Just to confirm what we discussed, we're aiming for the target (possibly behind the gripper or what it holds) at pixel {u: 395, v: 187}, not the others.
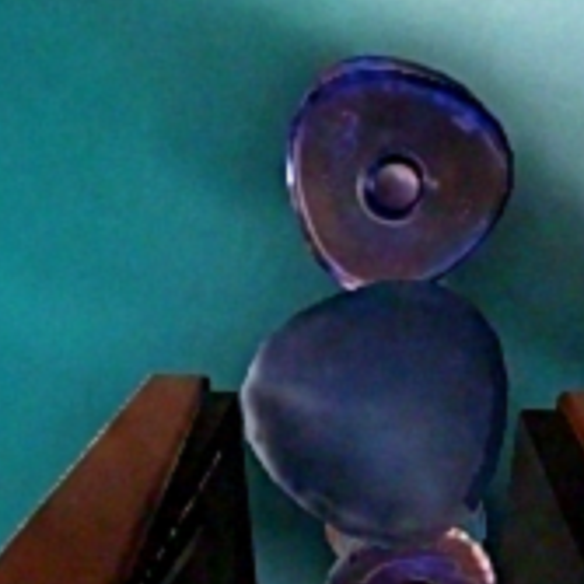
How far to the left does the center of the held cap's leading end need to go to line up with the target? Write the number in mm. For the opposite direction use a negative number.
-1.6
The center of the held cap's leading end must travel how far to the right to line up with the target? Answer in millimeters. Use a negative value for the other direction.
1.6
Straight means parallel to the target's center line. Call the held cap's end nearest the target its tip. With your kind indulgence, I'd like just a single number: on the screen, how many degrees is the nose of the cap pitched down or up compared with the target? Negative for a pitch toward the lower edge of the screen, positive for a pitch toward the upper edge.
-25°
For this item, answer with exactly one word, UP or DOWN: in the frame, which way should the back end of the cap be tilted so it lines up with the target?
DOWN
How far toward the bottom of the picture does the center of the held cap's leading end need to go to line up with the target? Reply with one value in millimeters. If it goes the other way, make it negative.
-11.2
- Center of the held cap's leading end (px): (382, 410)
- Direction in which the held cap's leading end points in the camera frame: [-0.04, 0.00, 1.00]
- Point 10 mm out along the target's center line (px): (397, 208)
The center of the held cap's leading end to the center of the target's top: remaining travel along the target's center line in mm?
Unclear when looking along the axis: probably 23 to 34 mm. A side view would settle it.
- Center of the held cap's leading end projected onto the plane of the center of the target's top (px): (378, 293)
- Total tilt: 25°
